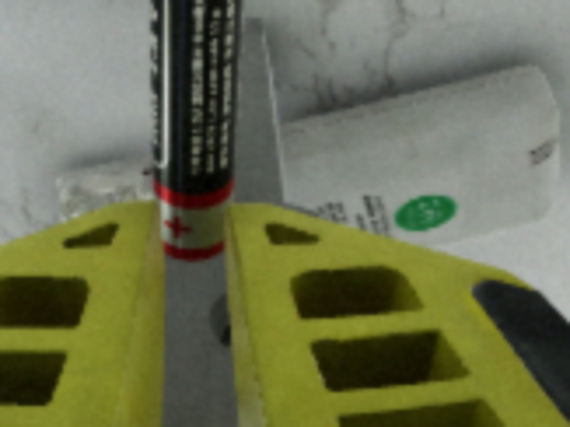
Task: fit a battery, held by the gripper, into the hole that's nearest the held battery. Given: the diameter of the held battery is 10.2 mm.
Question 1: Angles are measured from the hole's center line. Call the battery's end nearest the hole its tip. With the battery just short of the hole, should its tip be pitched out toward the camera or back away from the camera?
Back away from the camera
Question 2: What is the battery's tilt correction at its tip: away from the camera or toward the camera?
The tip needs 11° away from the camera.
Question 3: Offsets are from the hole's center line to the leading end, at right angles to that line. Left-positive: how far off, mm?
3.0 mm
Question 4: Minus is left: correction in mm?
3.0 mm
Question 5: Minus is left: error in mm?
-3.0 mm
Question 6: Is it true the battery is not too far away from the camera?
Yes
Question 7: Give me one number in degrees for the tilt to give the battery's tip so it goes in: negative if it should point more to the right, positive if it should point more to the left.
-16°
